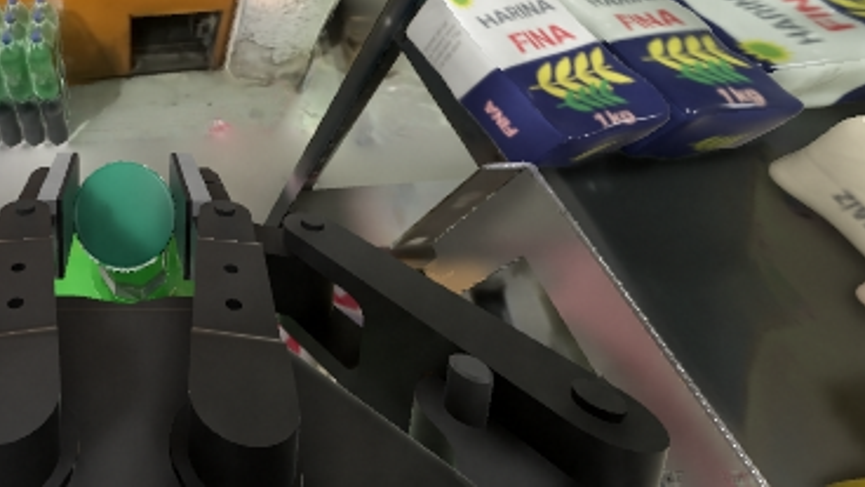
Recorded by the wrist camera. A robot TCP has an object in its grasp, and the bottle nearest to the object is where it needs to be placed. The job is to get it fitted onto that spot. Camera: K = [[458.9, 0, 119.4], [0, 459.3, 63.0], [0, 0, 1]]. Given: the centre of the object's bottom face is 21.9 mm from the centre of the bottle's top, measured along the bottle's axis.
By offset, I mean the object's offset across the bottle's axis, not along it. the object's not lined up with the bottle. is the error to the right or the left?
to the left
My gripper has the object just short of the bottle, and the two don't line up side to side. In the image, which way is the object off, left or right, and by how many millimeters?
Left, 3.2 mm
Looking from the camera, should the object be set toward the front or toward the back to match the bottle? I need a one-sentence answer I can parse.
It should be set toward the front.
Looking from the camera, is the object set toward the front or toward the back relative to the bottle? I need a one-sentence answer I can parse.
It is set toward the back.
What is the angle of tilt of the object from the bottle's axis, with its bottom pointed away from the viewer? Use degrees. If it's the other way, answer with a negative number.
17
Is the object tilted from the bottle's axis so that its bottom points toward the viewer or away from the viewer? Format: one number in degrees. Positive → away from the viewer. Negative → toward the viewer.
17
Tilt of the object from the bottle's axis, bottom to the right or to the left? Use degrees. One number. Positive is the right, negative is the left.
-1
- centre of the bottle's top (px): (134, 251)
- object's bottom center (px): (124, 218)
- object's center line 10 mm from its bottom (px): (124, 214)
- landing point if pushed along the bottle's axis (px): (125, 244)
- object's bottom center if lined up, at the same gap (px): (134, 225)
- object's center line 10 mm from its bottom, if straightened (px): (123, 204)
